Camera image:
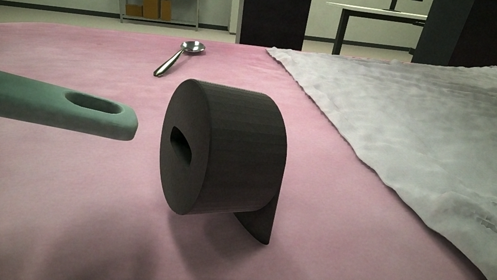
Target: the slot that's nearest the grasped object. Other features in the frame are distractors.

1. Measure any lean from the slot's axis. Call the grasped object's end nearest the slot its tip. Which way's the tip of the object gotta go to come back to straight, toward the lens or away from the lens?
Toward

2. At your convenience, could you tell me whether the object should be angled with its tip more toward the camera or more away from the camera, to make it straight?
Toward

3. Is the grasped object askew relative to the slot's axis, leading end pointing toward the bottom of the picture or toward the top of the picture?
Down

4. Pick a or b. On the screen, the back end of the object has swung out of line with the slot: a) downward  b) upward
b

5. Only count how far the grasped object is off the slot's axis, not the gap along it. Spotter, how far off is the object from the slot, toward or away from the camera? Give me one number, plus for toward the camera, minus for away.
-7.9 mm

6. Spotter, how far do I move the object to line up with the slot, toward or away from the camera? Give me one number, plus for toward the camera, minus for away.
+7.9 mm

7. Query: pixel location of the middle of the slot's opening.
[180, 145]

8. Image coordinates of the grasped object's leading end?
[134, 123]

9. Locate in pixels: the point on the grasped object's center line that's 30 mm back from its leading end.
[33, 98]

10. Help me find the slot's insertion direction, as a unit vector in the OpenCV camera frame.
[0.83, 0.08, 0.55]

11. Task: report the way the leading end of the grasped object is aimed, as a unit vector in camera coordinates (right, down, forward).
[0.77, 0.21, 0.60]

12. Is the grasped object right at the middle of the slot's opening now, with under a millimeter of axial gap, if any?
No

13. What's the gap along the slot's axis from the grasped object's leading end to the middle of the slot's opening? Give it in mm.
14.5 mm

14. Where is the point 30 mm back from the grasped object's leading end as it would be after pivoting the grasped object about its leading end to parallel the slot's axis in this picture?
[30, 112]

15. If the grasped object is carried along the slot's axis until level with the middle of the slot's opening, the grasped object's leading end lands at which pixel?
[174, 127]
